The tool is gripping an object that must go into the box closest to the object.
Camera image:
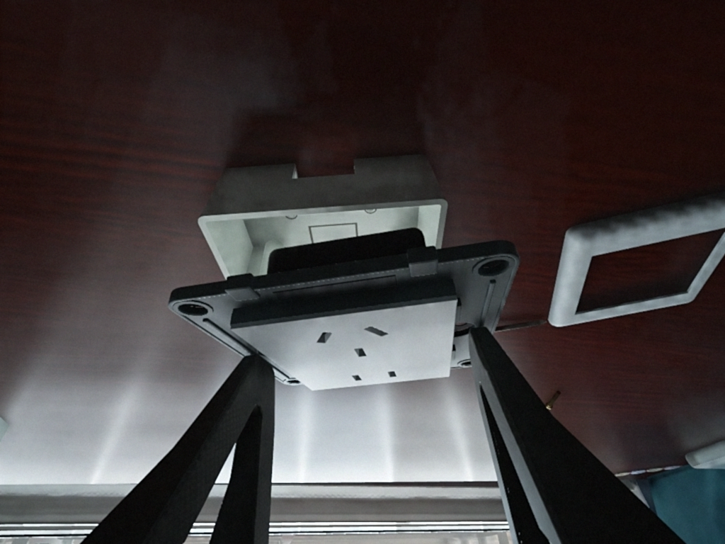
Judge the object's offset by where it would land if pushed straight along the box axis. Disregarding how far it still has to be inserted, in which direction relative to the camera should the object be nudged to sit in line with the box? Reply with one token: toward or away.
away
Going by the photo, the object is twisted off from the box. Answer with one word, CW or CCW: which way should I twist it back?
CW
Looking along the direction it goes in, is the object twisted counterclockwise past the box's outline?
Yes.
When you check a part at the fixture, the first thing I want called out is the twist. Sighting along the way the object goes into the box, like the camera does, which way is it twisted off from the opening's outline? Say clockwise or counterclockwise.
counterclockwise
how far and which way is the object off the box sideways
9.5 mm right
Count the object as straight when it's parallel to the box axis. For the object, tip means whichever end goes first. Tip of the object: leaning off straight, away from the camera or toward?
Toward
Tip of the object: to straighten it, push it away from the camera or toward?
Away
